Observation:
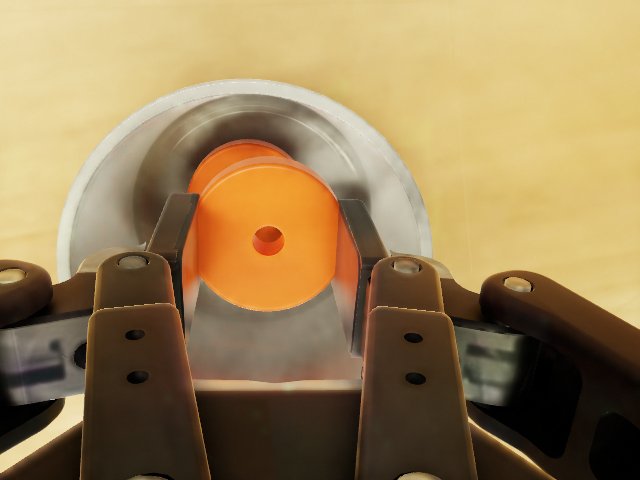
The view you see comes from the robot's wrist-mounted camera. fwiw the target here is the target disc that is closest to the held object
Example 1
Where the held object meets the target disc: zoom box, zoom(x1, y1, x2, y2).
zoom(100, 50, 410, 360)
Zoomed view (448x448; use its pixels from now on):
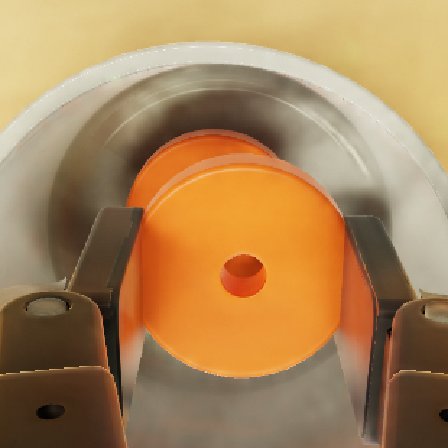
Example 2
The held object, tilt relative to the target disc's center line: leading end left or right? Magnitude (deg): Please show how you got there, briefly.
Leading end at [243, 257]
10 mm back along its center line: [243, 276]
If it were straight, that would be at [243, 275]
The difference has a component of 0.4 px right
At about 6.22 px/mm, that's 0.4 / 6.22 = 0.1 mm
Its tail end leans asin(0.1 / 10) = 1° that way, so its leading end points left
So: left, 1°
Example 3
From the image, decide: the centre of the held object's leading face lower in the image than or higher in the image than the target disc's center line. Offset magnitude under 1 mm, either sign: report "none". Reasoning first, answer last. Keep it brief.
Leading end at [243, 257], target disc at [214, 224]
Gap along the axis ≈ 33.0 mm
Pushed straight on, it lands at [243, 211]
Its miss has a component of 12.3 px up in the image
Scale that way ≈ 4.71 px/mm
Offset = 12.3 / 4.71 = 2.6 mm
So: higher
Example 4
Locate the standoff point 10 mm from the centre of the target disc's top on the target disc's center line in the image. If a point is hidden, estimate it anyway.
[212, 237]
